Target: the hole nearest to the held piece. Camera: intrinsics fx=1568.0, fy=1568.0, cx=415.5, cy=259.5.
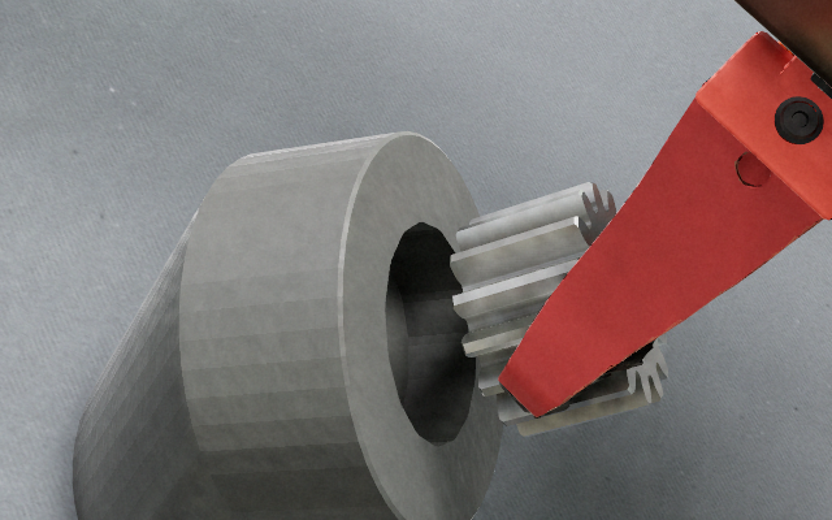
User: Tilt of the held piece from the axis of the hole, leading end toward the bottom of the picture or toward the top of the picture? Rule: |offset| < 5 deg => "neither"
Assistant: Down

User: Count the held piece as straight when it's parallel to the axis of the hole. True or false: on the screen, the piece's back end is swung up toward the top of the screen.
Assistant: True

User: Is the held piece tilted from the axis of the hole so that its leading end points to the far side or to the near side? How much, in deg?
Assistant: Far side, 1 deg

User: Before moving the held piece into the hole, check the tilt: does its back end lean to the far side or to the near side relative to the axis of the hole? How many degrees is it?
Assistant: Near side, 1 deg

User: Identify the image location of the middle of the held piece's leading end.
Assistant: (501, 327)

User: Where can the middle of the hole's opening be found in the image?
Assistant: (433, 333)

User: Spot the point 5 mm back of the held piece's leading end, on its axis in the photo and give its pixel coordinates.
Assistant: (525, 320)

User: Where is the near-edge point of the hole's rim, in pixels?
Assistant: (386, 337)

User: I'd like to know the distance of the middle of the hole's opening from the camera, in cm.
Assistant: 30.3 cm

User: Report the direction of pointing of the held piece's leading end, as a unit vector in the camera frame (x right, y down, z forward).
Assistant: [-0.87, 0.27, 0.40]

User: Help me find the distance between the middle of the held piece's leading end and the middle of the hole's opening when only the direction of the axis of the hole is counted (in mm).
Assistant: 14 mm

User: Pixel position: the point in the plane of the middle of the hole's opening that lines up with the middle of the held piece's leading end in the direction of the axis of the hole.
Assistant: (432, 333)

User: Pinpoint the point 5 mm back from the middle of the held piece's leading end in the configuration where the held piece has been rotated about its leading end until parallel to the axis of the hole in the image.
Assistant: (526, 325)
